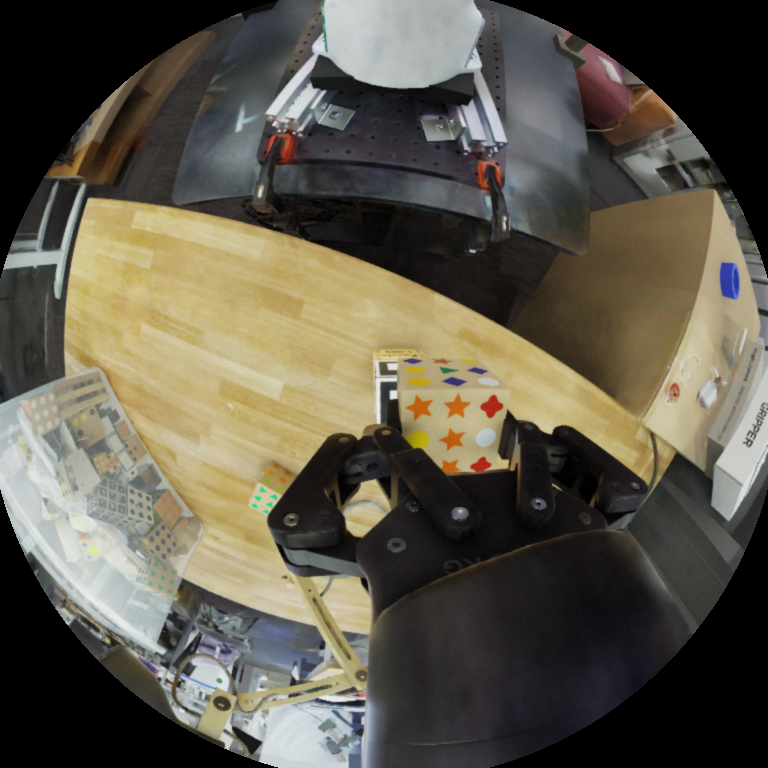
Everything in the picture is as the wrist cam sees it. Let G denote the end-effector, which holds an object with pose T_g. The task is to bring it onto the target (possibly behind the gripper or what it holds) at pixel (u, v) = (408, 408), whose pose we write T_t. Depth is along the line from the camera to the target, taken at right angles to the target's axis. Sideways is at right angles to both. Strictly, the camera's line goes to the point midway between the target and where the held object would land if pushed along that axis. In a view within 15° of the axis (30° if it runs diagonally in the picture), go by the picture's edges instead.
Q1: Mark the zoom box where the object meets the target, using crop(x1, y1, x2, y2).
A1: crop(340, 280, 520, 460)
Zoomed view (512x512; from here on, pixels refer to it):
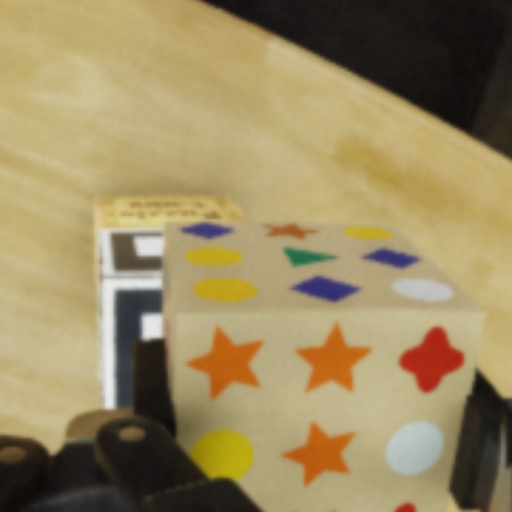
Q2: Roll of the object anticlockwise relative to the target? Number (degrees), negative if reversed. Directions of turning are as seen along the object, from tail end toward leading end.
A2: -0.1
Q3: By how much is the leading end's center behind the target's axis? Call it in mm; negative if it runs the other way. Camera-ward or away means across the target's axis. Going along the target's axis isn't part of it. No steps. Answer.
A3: -14
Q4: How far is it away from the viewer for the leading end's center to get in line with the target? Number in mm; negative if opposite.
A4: 14
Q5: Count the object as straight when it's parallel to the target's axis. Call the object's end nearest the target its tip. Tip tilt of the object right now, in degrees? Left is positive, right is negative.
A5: -4.3°
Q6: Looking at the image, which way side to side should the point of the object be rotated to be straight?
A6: Left
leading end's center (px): (275, 332)
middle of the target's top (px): (195, 365)
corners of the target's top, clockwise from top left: (99, 276), (293, 273), (280, 443), (102, 449)
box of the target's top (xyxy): [99, 273, 293, 449]
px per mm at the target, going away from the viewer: 3.1
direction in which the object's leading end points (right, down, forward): [0.02, -0.35, 0.94]
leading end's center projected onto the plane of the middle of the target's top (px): (250, 292)
